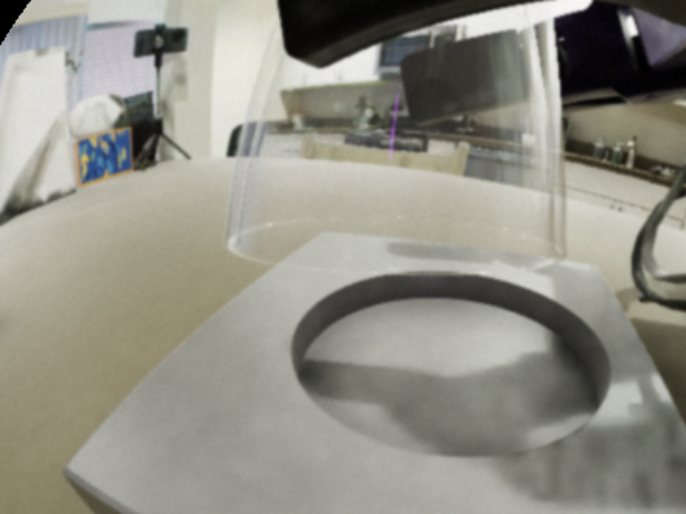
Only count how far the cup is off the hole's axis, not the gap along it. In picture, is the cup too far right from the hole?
No

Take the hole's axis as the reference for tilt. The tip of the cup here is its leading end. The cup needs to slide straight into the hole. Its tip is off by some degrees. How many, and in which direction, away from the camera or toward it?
9 degrees, toward the camera.

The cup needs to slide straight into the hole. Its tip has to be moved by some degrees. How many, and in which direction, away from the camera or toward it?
9 degrees, away from the camera.

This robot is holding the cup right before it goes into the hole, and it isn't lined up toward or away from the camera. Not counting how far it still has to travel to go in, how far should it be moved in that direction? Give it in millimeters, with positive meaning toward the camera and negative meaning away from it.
+4.1 mm

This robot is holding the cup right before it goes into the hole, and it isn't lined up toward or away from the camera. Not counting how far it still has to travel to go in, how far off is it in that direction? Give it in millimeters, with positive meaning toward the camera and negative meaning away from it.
-4.1 mm
